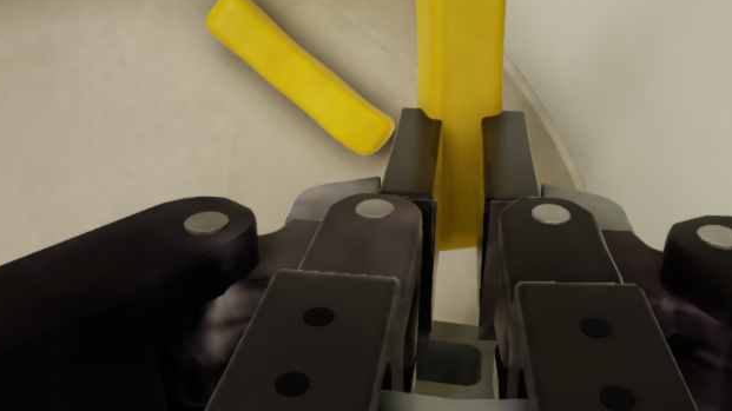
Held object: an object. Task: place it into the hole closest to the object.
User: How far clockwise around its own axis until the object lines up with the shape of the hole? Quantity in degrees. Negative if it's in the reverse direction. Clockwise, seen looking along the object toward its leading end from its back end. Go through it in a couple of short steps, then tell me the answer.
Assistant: Across its leading end, its midline runs from (421, 247) to (482, 239)
Matched to the hole, that would run from (419, 242) to (484, 244)
So it's rolled about 21° counterclockwise
Final answer: 21

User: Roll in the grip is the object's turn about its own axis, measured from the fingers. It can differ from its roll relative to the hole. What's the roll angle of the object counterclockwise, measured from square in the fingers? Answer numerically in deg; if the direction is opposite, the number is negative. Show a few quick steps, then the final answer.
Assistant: Across its leading end, its midline runs from (421, 247) to (482, 239)
Square in the fingers, that would run from (419, 242) to (484, 244)
So it's rolled about 23° counterclockwise
Final answer: 23

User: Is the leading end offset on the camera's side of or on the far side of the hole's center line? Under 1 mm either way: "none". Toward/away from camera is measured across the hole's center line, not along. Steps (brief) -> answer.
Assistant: Leading end at (452, 243), hole at (445, 361)
Gap along the axis ≈ 28.8 mm
Pushed straight in, it lands at (431, 371)
Its miss has a component of 11.4 px towards the camera
Scale that way ≈ 3.33 px/mm
Offset = 11.4 / 3.33 = 3.4 mm
Final answer: Camera's side

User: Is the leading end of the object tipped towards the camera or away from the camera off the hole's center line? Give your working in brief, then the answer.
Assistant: If it were straight, the object would be seen about 60° from end-on
It's seen about 66° from end-on
Its back end leans 66 - 60 = 6° away from the camera, so its leading end points towards the camera
Final answer: Towards

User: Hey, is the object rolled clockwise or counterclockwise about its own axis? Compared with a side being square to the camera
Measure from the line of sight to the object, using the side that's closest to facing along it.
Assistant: Counterclockwise
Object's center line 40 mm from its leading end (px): (459, 18)
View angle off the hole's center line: 51°
